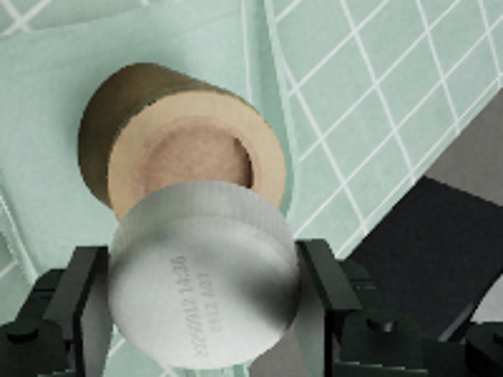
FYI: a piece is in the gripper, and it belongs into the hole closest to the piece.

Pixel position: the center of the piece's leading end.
(203, 255)
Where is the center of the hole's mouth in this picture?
(197, 179)
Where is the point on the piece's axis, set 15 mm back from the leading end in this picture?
(204, 301)
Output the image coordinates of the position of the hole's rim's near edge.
(184, 125)
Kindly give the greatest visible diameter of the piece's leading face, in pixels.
184 px
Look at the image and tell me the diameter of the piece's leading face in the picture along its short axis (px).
144 px
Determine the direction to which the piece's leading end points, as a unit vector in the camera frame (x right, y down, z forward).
[-0.04, -0.52, 0.86]
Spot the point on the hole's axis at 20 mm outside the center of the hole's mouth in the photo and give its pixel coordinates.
(201, 196)
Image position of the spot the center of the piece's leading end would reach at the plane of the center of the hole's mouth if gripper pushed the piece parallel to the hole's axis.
(179, 142)
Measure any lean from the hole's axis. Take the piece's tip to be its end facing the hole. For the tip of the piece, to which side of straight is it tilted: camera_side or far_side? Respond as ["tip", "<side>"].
["tip", "camera_side"]
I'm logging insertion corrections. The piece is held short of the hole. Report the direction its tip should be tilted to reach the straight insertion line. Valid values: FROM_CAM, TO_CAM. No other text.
FROM_CAM
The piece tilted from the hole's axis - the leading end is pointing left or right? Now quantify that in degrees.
right, 7°
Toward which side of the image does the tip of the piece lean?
Right
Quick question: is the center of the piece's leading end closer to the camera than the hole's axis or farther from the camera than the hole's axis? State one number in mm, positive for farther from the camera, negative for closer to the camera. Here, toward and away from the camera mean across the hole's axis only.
-15.3
